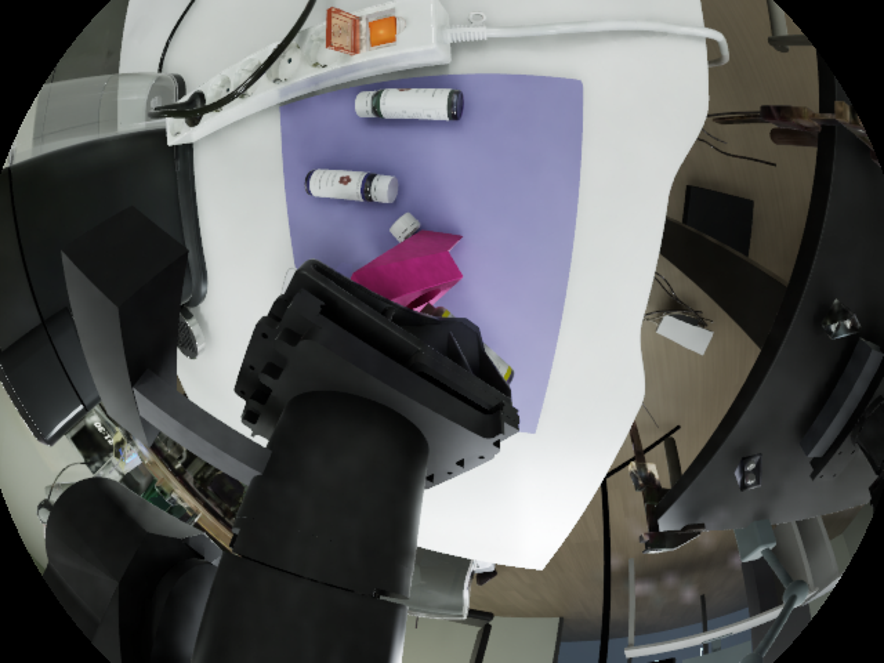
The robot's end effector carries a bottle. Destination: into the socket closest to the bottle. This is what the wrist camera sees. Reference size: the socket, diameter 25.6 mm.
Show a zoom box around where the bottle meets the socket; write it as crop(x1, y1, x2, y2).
crop(340, 230, 480, 370)
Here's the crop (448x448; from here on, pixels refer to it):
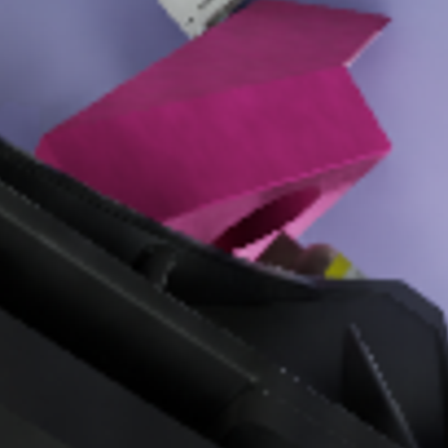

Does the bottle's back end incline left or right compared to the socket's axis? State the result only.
right

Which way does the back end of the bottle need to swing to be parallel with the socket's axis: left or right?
left

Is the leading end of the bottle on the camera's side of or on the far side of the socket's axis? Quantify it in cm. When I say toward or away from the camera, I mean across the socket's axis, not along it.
Can't tell exactly from this view: somewhere between 1.0 cm to the camera's side and 0.6 cm to the far side. I'd look again from closer, or from another side.

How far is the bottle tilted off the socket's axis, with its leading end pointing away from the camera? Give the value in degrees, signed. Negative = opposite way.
-13

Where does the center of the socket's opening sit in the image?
(265, 222)

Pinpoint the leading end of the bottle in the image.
(255, 260)

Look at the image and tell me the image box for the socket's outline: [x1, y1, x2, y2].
[207, 187, 321, 255]

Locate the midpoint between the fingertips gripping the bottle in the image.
(373, 335)

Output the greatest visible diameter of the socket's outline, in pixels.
130 px

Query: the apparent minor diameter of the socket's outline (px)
29 px

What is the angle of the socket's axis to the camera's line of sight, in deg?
77°

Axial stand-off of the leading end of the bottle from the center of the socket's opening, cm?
0.7 cm

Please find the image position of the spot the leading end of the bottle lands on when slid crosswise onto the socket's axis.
(281, 252)

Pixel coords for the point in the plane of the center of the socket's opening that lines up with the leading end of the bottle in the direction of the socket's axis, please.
(238, 229)
